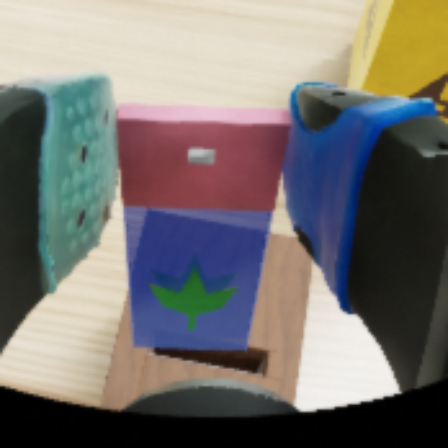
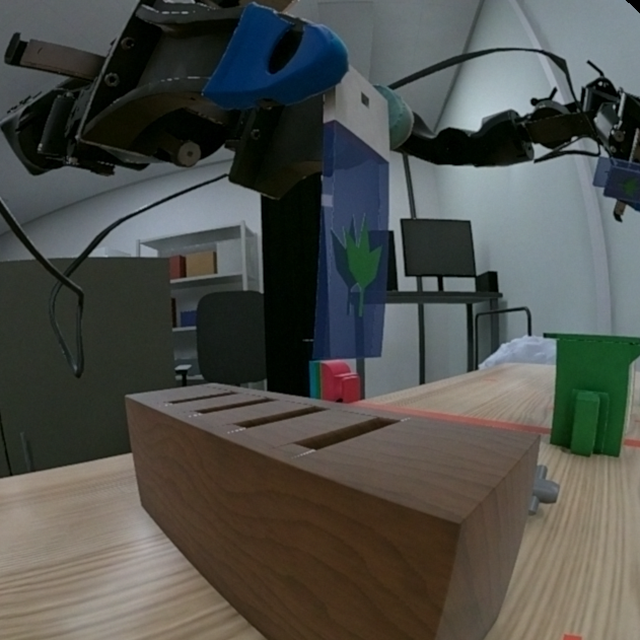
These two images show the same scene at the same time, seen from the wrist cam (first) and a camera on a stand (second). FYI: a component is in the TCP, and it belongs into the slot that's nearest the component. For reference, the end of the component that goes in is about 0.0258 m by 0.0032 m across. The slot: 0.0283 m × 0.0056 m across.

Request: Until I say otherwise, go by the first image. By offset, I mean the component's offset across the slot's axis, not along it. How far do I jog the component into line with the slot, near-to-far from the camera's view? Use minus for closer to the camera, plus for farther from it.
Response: +4.5 mm
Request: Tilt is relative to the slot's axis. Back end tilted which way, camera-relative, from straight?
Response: Away from the camera.
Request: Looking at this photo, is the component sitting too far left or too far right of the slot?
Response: It's sitting too far left.
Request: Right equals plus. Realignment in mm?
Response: 4.7 mm
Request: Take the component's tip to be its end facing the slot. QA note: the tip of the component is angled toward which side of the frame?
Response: Right
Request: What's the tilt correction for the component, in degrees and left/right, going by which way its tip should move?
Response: 3° left
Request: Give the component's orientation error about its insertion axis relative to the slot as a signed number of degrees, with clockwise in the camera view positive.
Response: -9°
